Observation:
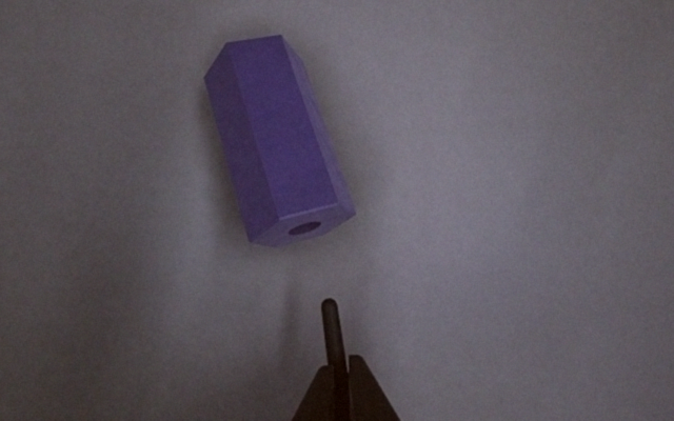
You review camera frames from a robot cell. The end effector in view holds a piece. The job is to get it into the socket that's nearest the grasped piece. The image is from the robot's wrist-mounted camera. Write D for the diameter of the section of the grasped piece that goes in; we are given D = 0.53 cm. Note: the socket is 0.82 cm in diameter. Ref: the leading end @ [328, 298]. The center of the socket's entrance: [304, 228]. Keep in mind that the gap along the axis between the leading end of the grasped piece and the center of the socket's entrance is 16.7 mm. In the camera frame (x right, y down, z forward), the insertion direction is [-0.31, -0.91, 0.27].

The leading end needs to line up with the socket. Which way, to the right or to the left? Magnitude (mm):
0.3 mm left
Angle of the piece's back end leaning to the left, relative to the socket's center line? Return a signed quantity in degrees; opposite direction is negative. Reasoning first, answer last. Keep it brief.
Leading end at [328, 298]
20 mm back along its center line: [338, 376]
If it were straight, that would be at [354, 382]
The difference has a component of 13.6 px to the left
At about 4.18 px/mm, that's 13.6 / 4.18 = 3.3 mm
Its back end leans asin(3.3 / 20) = 9° that way, so its leading end points to the right
=> 9
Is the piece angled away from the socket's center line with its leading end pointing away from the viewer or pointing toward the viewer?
toward
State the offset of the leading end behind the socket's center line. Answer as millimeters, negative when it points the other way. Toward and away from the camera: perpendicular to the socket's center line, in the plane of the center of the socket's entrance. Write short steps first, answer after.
Leading end at [328, 298], socket at [304, 228]
Gap along the axis ≈ 16.7 mm
Pushed straight in, it lands at [308, 235]
Its miss has a component of 7.6 px away from the viewer
Scale that way ≈ 1.01 px/mm
Offset = 7.6 / 1.01 = 7.5 mm
=> 7.5
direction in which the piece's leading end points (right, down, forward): [-0.13, -0.99, -0.09]
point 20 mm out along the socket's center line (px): [330, 310]
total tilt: 24°
